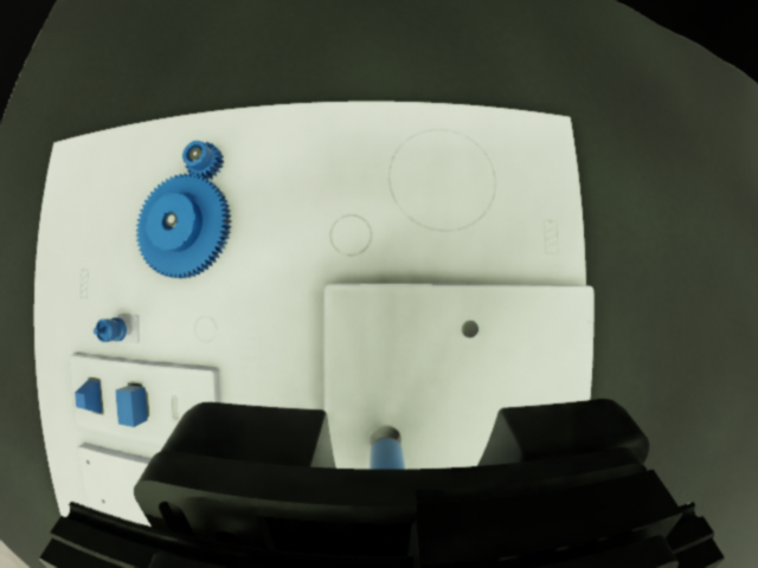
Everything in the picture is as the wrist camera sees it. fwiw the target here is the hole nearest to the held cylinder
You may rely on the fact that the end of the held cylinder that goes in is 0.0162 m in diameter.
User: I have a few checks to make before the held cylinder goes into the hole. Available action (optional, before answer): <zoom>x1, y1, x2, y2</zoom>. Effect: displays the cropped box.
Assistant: <zoom>330, 400, 450, 520</zoom>
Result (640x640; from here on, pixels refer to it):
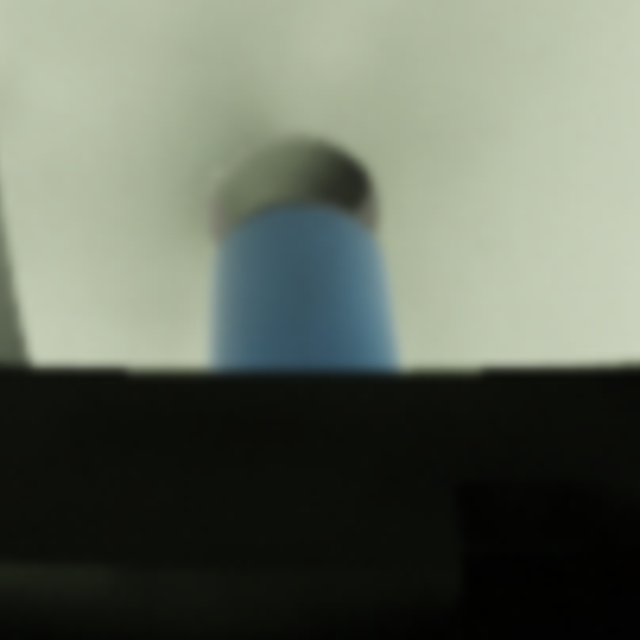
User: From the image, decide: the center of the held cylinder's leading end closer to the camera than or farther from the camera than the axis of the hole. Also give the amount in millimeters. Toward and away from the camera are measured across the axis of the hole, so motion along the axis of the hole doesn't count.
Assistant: 0.2 mm closer
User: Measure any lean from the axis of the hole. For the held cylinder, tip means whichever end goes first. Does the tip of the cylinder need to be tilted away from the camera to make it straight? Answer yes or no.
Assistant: yes
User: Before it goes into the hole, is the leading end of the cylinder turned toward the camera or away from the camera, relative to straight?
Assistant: toward
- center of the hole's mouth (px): (292, 214)
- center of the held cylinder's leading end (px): (298, 273)
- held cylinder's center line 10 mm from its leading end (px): (301, 326)
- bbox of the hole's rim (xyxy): [207, 134, 378, 292]
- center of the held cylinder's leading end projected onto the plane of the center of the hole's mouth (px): (295, 212)
